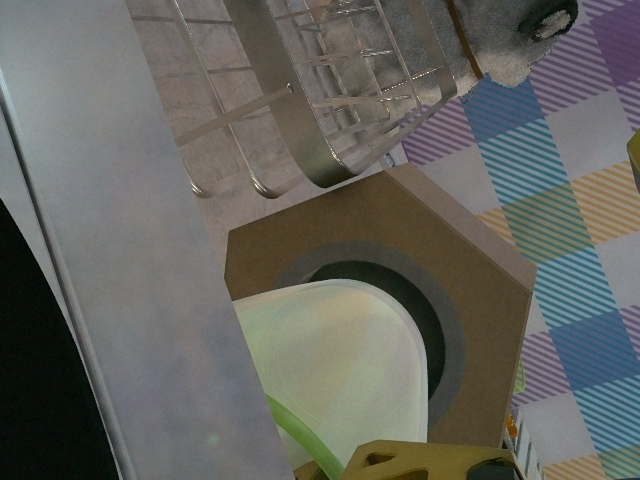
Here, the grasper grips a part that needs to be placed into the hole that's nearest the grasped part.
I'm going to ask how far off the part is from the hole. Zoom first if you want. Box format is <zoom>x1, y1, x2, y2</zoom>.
<zoom>190, 180, 490, 480</zoom>
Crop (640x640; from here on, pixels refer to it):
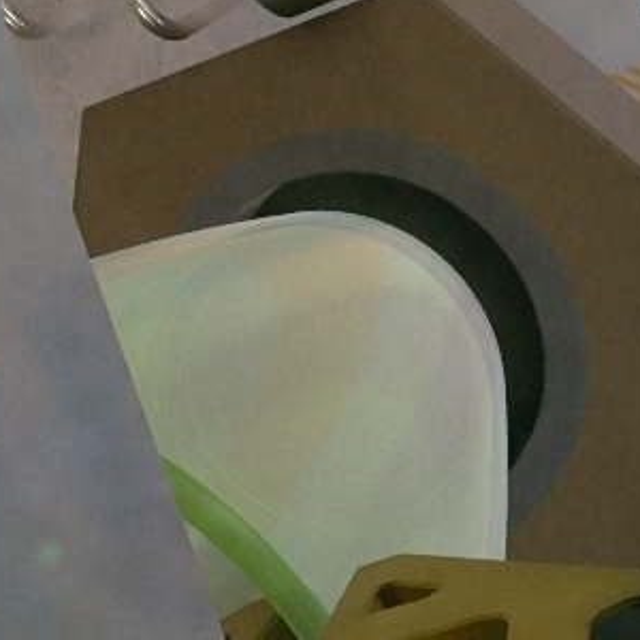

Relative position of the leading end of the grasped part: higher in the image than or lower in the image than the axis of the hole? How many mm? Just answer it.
1 mm higher

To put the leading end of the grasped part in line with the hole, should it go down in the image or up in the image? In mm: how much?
1 mm down

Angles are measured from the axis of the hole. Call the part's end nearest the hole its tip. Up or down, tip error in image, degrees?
Down 2.8°

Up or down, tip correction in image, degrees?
Up 2.8°

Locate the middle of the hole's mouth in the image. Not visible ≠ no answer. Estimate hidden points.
x=357, y=353

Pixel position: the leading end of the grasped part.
x=331, y=381

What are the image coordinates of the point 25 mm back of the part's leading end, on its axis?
x=292, y=428

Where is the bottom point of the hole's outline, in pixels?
x=356, y=528

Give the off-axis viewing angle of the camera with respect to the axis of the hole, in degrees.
24.3

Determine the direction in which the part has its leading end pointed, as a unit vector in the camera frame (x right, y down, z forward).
[0.27, -0.12, 0.96]

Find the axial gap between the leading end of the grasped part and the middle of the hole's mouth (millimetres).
17

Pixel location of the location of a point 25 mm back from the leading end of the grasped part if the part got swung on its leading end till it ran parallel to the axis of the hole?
x=282, y=435

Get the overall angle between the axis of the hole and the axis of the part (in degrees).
4.3
